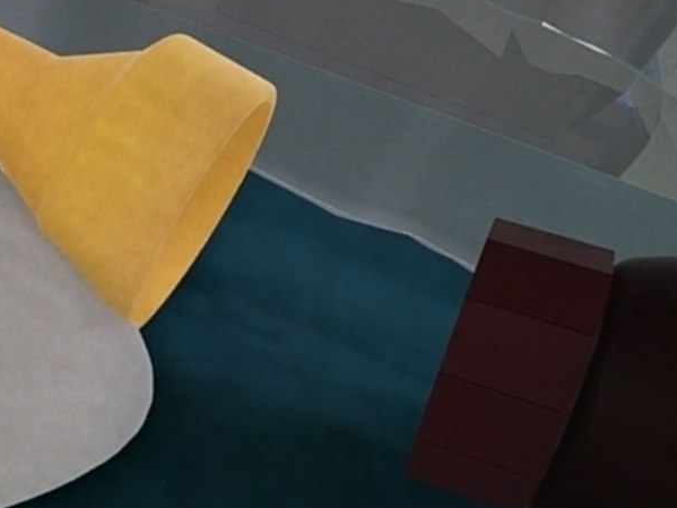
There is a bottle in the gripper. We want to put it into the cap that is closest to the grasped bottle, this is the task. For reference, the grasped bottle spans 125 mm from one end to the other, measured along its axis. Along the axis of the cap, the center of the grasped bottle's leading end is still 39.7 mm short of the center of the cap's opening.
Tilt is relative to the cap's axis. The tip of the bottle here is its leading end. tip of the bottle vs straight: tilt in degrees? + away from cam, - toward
+7°
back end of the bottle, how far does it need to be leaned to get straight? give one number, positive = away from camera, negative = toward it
+7°
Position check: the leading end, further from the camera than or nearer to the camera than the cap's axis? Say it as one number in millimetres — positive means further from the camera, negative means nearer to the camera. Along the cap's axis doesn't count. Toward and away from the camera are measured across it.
-8.3
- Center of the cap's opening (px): (202, 215)
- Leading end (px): (448, 349)
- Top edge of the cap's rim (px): (271, 101)
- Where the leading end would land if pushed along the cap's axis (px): (201, 201)
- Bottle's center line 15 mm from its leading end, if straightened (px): (547, 408)
